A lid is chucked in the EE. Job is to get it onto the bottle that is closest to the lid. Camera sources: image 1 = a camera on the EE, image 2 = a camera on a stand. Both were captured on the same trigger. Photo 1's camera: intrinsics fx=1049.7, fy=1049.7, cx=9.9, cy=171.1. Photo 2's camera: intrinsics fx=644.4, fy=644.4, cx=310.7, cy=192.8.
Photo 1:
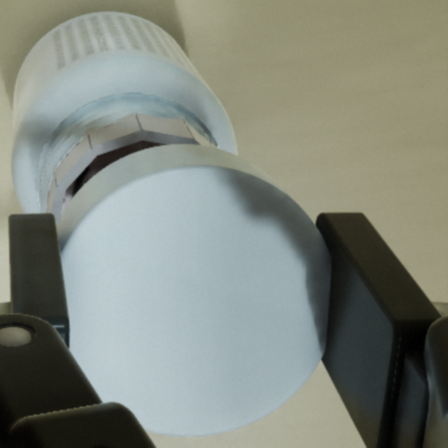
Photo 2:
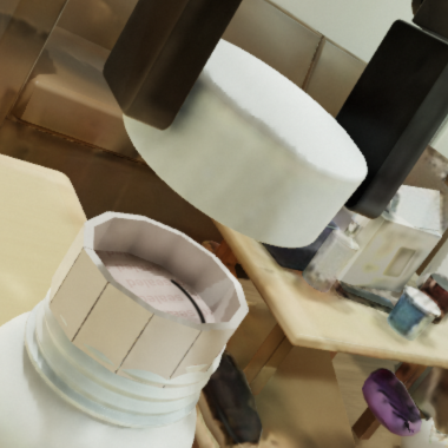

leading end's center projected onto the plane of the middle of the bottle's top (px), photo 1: [158, 218]
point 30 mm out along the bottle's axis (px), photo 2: [245, 149]

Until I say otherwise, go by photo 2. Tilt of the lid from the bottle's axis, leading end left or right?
left

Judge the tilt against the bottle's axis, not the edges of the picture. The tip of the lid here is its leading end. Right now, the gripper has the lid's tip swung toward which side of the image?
Left
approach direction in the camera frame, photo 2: [-0.55, 0.80, 0.24]
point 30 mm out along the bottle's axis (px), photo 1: [168, 292]
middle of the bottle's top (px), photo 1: [147, 225]
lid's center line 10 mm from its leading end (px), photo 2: [255, 128]
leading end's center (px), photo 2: [226, 168]

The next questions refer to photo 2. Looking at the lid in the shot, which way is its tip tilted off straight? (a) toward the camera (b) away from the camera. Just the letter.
b

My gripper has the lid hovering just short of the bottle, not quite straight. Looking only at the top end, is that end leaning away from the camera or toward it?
Toward the camera.

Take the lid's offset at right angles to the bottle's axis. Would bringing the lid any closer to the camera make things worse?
Yes

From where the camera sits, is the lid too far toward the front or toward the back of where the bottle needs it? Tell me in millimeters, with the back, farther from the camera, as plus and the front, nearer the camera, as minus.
-2 mm
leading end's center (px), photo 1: [177, 272]
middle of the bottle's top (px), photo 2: [169, 267]
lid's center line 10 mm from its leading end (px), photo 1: [187, 291]
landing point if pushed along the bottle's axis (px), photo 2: [162, 269]
